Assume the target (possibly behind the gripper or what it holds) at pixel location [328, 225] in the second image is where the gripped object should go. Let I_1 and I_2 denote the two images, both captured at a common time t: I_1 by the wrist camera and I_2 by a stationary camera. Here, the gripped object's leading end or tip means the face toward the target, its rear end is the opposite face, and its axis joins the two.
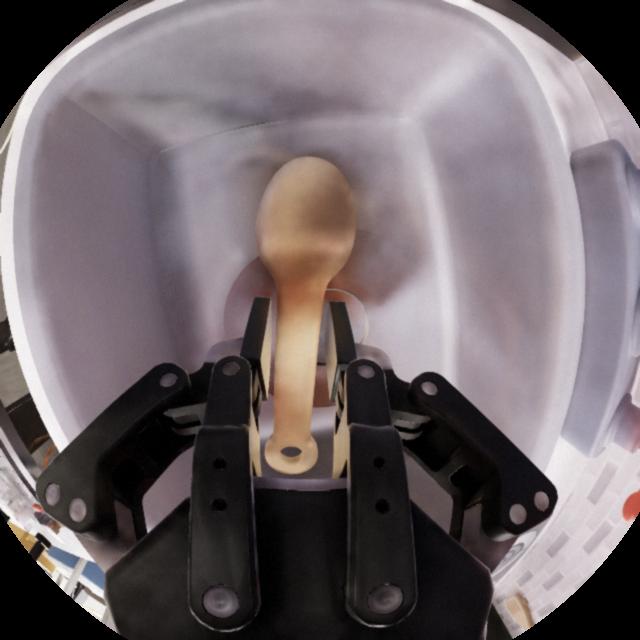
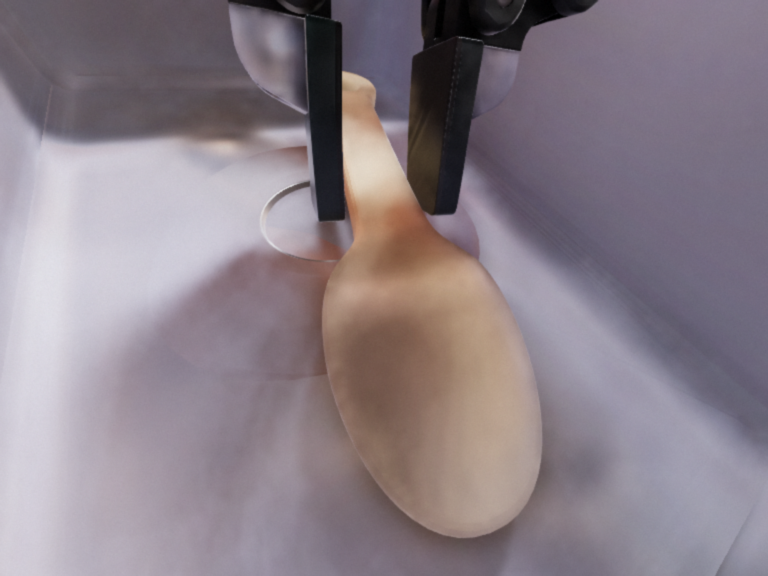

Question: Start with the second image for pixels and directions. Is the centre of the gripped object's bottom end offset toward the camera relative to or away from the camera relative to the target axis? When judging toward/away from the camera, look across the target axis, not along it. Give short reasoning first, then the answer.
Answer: The second image: leading end at [381, 203], target at [328, 225]
The first image: leading end at [292, 330], target at [331, 317]
Let g be the gap along the axis, d the offset away from the second image's camera, and s the offset to the right in the second image
s ≈ 15.3 mm
In the second image it looks 7.5 mm out along the axis: 0.74 g + 0.67 d - 0.08 s = 7.5
In the first image it looks -17.4 mm across the axis (right is positive): -0.82 d - 0.57 s = -17.4
Solving: g = 2.2 mm, d = 10.6 mm
Answer: away

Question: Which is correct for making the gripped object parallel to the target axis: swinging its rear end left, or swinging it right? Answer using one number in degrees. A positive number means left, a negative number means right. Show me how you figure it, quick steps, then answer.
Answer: Leading end at [381, 203]
10 mm back along its center line: [386, 174]
If it were straight, that would be at [386, 174]
The difference has a component of 0.1 px left
At about 3.45 px/mm, that's 0.1 / 3.45 = 0.0 mm
Its rear end leans asin(0.0 / 10) = 0° that way
Answer: 0

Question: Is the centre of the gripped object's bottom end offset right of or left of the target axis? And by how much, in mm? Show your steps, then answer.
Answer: Leading end at [381, 203], target at [328, 225]
Gap along the axis ≈ 2.3 mm
Pushed straight on, it lands at [380, 208]
Its miss has a component of 49.7 px right
Scale that way ≈ 3.24 px/mm
Offset = 49.7 / 3.24 = 15.3 mm
Answer: right, 15.3 mm
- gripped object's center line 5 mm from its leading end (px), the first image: [292, 332]
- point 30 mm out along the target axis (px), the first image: [343, 333]
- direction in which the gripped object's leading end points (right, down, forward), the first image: [-0.10, -0.19, 0.98]
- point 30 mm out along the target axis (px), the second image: [327, 115]
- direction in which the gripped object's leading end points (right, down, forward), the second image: [-0.15, 0.56, 0.81]
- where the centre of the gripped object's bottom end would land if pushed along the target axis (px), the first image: [292, 328]

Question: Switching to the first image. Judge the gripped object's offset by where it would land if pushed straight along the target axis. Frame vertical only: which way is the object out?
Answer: Toward the bottom

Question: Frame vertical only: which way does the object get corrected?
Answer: Toward the top
